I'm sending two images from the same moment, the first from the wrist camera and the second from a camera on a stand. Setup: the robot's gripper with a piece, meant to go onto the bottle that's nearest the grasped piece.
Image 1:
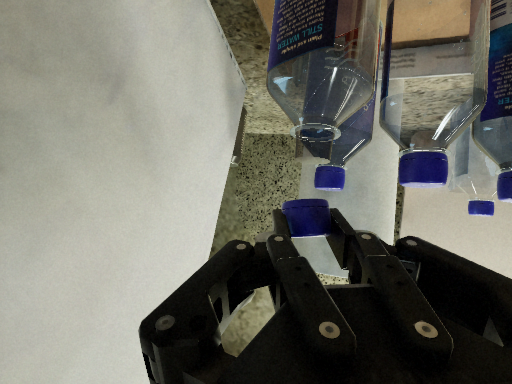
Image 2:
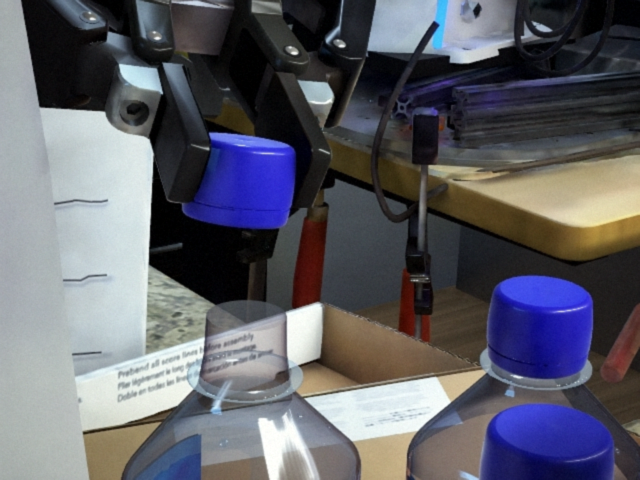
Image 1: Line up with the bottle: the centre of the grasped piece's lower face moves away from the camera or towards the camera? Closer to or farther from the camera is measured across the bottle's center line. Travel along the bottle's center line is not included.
Away
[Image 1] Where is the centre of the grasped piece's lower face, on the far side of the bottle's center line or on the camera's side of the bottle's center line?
Camera's side
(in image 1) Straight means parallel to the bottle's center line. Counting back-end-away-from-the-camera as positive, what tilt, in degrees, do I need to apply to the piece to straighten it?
5 degrees
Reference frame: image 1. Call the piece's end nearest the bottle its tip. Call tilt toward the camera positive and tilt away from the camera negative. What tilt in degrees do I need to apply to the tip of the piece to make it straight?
+5°
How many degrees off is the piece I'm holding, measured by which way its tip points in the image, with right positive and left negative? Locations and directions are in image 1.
-10°
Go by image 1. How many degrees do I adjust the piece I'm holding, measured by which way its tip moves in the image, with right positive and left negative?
10°
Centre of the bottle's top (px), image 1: [312, 160]
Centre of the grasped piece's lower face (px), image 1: [304, 202]
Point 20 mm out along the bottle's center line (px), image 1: [309, 190]
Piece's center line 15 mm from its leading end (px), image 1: [306, 225]
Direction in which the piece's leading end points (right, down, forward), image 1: [-0.04, -0.98, 0.19]
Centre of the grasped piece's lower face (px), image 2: [234, 218]
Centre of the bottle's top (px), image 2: [246, 315]
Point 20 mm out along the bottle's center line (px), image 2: [248, 248]
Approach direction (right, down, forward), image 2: [-0.04, 0.94, 0.33]
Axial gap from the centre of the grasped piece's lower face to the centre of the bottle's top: 28.0 mm
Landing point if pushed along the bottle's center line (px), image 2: [232, 312]
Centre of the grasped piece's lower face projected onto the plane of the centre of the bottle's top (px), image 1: [308, 159]
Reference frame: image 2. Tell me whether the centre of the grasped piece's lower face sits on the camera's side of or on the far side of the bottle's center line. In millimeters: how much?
2.0 mm to the far side
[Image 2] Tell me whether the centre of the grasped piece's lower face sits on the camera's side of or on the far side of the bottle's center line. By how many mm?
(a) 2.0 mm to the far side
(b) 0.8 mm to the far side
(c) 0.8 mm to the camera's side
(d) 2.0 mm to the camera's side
a
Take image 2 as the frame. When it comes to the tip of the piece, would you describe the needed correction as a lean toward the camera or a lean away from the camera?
Away
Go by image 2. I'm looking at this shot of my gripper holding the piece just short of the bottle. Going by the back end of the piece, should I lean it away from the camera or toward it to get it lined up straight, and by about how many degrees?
Toward the camera, 9°
